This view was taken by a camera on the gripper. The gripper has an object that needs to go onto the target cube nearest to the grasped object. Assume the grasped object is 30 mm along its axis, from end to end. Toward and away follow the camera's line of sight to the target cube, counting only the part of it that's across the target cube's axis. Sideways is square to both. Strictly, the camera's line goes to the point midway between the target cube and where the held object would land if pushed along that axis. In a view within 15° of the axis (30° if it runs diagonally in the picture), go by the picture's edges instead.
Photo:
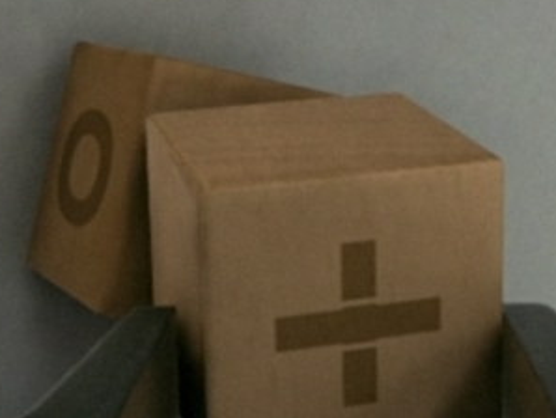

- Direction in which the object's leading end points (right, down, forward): [-0.29, -0.19, 0.94]
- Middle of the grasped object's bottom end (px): [279, 226]

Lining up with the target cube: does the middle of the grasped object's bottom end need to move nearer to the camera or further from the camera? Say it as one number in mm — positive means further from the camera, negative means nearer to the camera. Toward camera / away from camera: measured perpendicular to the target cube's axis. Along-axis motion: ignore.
-2.4

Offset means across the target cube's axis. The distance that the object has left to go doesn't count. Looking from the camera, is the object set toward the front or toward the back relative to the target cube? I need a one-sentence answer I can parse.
It is set toward the back.
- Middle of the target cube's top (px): [245, 205]
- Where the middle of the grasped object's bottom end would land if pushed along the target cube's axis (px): [260, 219]
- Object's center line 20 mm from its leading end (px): [329, 287]
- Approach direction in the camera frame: [-0.47, -0.06, 0.88]

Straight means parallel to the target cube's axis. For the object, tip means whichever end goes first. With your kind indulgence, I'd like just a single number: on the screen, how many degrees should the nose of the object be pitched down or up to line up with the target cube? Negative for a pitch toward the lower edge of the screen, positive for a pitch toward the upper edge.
-11°

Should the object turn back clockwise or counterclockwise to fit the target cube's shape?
clockwise
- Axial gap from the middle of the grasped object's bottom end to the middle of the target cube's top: 5.3 mm

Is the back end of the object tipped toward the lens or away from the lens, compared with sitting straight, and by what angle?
Toward the lens, 8°
